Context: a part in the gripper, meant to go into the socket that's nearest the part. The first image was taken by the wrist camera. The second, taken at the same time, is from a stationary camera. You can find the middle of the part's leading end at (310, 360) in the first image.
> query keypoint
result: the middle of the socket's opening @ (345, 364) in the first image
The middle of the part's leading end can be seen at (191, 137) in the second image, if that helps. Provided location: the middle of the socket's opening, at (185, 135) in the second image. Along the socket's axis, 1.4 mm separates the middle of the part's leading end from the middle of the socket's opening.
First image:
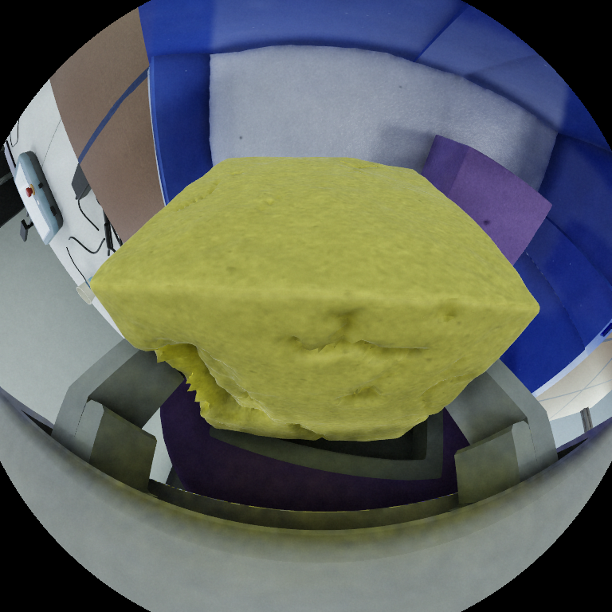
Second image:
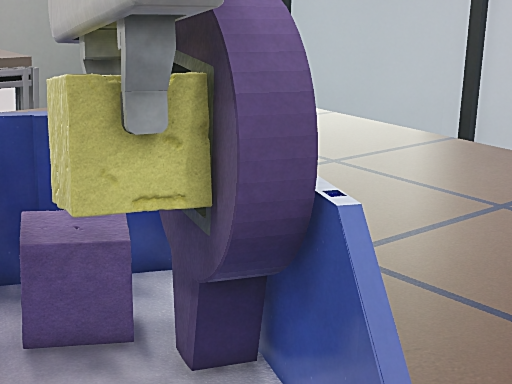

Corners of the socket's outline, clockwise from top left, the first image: (286, 290), (420, 315), (426, 461), (230, 424)
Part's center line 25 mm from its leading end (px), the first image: (314, 315)
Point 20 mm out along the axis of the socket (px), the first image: (355, 331)
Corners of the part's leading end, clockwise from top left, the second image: (171, 75), (209, 71), (213, 207), (175, 194)
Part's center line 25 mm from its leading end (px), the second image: (139, 140)
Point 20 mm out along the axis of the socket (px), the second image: (145, 138)
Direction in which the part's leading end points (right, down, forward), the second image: [0.93, -0.07, 0.36]
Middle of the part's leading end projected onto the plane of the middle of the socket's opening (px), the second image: (193, 137)
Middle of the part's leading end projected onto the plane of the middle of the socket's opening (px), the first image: (310, 362)
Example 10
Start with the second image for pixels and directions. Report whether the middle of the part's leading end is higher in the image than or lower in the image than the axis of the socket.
Lower
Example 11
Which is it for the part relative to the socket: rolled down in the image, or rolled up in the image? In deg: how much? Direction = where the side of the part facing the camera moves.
10° up
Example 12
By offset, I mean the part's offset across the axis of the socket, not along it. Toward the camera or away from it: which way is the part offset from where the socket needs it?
Toward
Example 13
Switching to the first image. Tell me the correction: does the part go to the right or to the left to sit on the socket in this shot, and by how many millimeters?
To the right, 13.0 millimeters
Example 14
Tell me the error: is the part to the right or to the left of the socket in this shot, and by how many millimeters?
To the left, 13.0 millimeters
